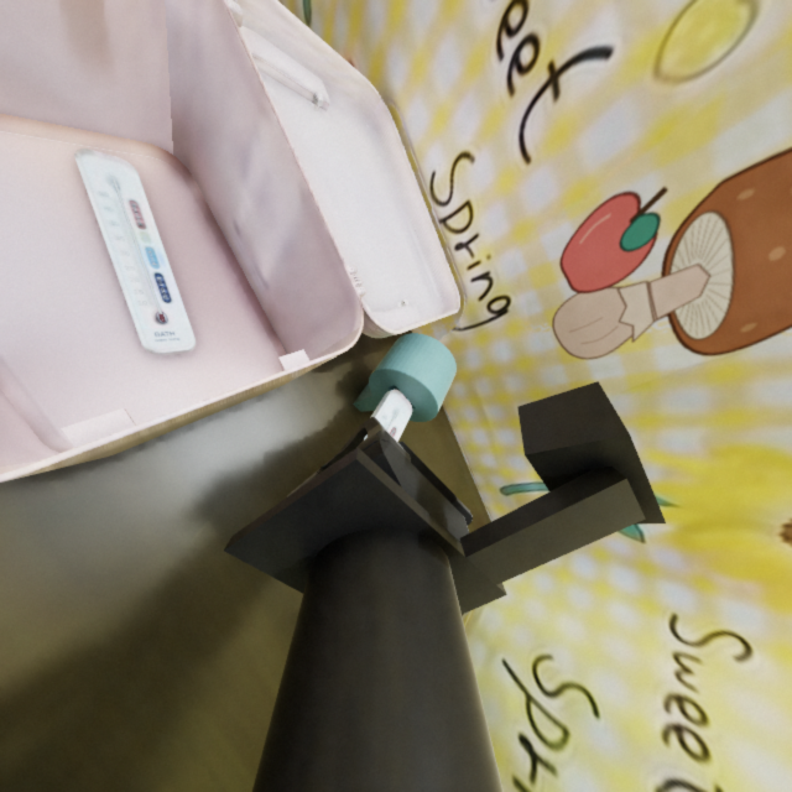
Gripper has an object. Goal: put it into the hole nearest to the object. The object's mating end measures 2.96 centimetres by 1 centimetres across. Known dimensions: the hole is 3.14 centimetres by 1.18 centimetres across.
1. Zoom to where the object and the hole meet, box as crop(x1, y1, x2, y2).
crop(340, 350, 470, 480)
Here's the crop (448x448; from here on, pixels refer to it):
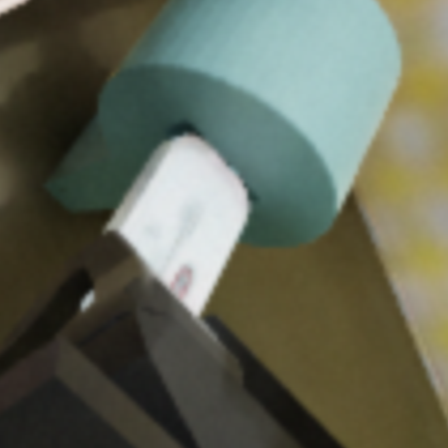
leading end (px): (212, 164)
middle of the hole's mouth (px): (211, 165)
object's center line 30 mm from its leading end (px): (164, 249)
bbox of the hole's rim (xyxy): [160, 120, 261, 206]
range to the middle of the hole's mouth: 21.9 cm
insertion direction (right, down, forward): [0.45, -0.72, 0.53]
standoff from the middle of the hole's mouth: 0.8 mm
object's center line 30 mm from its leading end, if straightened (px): (159, 252)
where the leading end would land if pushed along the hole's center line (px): (213, 162)
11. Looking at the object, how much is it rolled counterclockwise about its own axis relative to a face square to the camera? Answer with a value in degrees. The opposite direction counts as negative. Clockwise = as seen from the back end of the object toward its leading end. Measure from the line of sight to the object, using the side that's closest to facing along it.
-28
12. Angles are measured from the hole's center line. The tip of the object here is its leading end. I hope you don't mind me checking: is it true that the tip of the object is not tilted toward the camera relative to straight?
Yes
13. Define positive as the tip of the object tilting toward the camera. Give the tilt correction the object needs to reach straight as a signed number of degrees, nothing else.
5
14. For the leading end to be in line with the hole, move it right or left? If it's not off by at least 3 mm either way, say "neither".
neither
